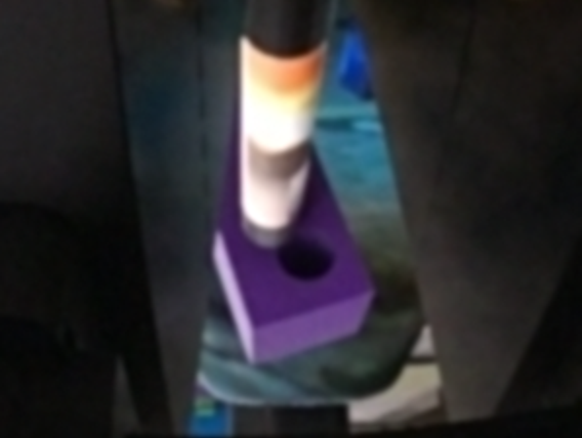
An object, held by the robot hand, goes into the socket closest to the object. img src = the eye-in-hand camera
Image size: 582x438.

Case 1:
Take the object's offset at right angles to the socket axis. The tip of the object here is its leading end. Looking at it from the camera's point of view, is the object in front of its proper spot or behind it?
behind
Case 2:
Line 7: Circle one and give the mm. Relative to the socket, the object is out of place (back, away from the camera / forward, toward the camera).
Back, away from the camera, 5.3 mm
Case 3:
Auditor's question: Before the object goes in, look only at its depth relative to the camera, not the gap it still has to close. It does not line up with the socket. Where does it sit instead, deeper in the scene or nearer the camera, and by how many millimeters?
Deeper in the scene, 5.3 mm
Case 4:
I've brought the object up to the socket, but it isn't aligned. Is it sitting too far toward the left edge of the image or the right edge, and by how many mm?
The left edge, 8.7 mm
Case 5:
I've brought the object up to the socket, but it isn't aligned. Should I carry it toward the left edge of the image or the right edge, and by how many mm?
The right edge, 8.7 mm
